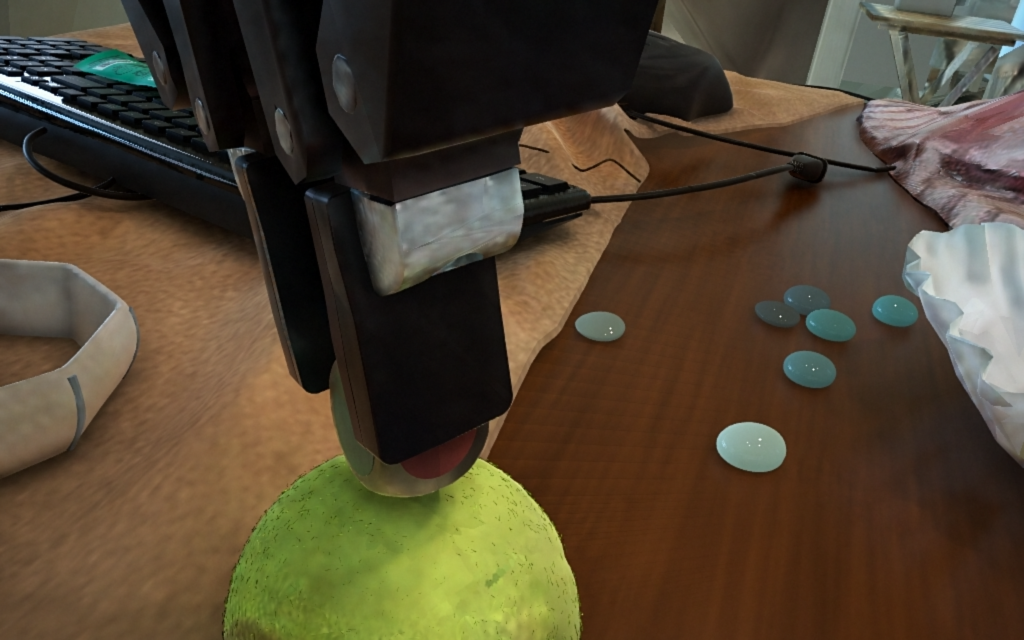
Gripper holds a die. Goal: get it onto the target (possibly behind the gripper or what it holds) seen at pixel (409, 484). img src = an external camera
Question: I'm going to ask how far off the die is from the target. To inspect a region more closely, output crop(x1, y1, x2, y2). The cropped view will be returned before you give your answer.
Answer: crop(290, 400, 500, 610)
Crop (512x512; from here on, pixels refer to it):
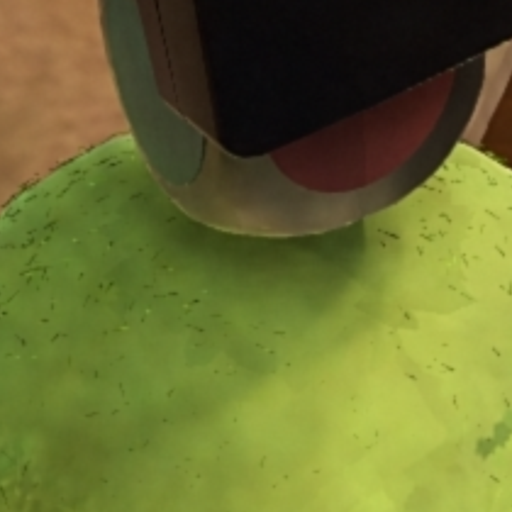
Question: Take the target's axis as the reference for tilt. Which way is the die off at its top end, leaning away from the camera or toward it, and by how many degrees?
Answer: Away from the camera, 8°
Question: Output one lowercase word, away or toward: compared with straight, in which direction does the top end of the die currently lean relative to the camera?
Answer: away
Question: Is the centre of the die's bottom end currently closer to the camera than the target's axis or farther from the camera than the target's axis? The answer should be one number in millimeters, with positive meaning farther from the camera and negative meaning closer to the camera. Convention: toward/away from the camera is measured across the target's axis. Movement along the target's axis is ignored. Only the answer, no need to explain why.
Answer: -2
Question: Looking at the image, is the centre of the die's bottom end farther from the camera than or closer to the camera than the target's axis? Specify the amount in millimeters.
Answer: 2 mm closer
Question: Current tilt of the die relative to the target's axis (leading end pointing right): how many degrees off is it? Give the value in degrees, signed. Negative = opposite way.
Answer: 7
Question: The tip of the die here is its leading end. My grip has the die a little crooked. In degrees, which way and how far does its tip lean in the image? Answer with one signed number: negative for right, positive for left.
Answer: -7°
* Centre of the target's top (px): (291, 205)
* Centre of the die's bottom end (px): (292, 152)
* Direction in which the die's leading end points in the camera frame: [0.04, 0.93, 0.37]
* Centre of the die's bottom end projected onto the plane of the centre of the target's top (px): (289, 229)
